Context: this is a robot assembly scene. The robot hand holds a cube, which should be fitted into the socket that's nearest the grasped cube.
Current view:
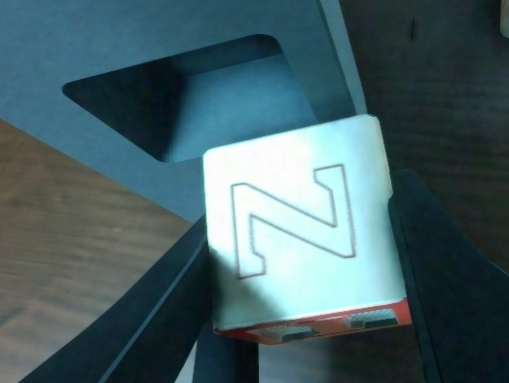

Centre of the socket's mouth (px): (206, 111)
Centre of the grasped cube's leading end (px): (305, 165)
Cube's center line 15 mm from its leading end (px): (315, 242)
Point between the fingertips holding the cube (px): (315, 215)
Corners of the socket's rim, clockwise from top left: (52, 86), (272, 29), (322, 130), (164, 165)
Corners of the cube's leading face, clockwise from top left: (197, 149), (376, 109), (391, 178), (254, 206)
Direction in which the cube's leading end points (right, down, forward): [-0.12, -0.93, 0.35]
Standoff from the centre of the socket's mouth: 4.1 mm
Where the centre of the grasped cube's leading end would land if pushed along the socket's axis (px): (302, 146)
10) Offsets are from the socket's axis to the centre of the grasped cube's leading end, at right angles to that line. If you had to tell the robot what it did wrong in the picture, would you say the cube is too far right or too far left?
I'd say it's too far right.
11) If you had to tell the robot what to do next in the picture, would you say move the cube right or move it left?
I'd say move it left.
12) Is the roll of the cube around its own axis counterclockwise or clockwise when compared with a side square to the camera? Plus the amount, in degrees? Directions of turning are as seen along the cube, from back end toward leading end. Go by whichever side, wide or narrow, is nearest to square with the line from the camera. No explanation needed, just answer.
10° counterclockwise
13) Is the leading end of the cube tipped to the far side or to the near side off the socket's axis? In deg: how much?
3° to the far side
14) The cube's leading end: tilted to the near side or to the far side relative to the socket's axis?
Far side
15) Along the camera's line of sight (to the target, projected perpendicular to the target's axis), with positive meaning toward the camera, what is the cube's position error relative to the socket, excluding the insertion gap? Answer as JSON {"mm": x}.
{"mm": -16.6}
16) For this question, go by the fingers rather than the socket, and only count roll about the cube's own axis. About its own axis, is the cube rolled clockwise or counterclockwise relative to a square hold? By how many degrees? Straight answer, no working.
0°
